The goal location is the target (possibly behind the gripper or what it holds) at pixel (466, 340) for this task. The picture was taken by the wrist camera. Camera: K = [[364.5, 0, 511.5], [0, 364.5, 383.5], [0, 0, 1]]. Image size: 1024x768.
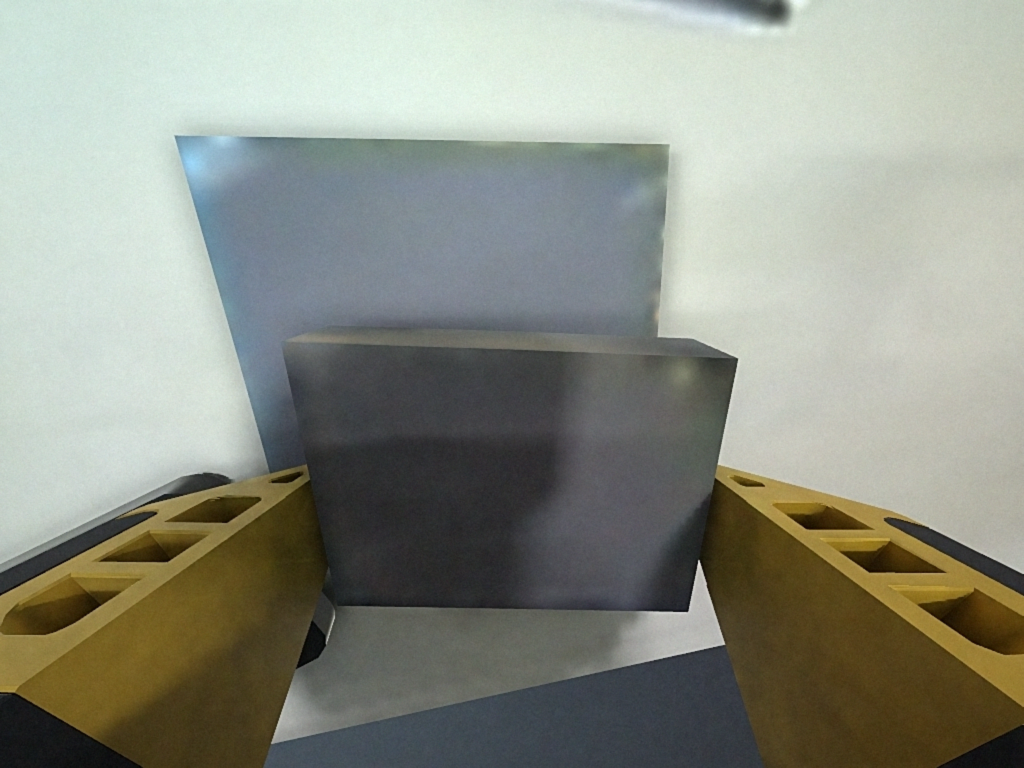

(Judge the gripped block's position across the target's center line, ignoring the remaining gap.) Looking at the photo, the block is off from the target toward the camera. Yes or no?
No
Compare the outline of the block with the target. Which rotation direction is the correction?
Counterclockwise
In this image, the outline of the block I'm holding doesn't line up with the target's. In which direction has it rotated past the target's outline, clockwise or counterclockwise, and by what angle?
Clockwise, 3.5°.
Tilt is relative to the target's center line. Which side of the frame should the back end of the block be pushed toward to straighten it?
Right
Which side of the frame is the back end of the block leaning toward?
Left
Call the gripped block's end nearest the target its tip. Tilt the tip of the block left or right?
Left
